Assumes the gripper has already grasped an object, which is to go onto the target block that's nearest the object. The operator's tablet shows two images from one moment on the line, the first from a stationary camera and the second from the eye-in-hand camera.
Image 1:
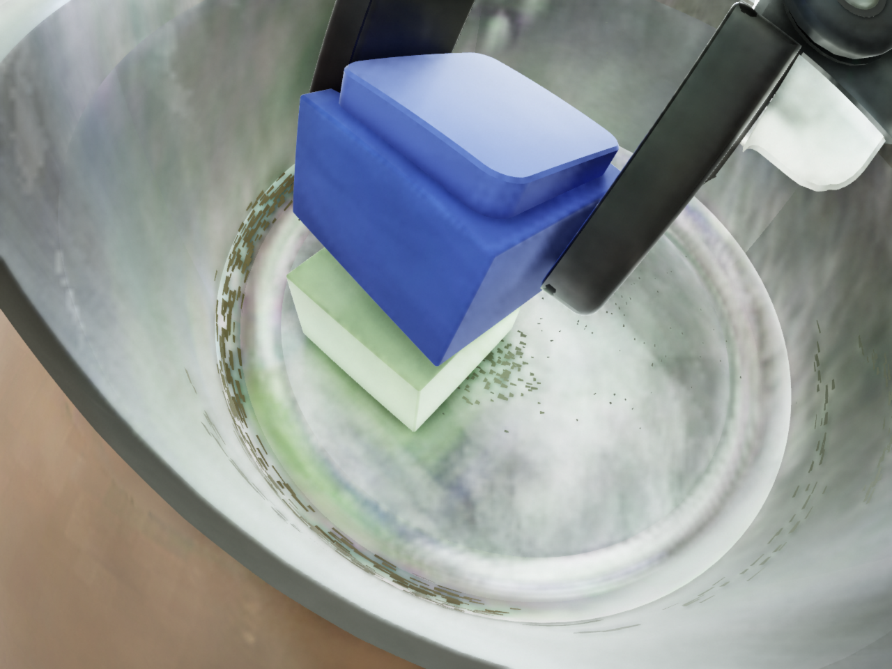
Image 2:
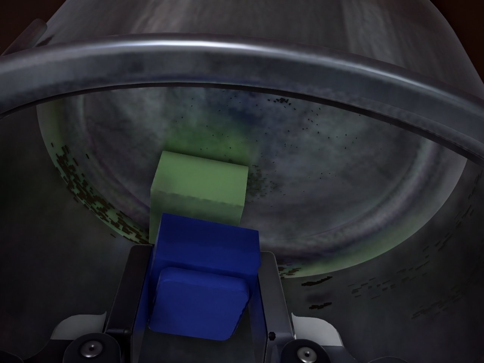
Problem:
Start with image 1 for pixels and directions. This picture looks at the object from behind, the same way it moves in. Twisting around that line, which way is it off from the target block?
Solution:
Clockwise.
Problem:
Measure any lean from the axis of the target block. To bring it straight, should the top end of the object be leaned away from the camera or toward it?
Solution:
Lean it 3 degrees toward the camera.
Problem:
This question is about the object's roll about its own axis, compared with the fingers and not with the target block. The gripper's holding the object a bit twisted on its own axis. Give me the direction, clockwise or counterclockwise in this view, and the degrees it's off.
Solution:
Clockwise, 10°
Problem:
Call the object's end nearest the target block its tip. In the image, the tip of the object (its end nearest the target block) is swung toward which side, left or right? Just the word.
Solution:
left
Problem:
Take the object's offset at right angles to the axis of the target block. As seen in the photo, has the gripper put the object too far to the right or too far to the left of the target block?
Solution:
It has put it too far to the right.
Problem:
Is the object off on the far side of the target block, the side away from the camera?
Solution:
No
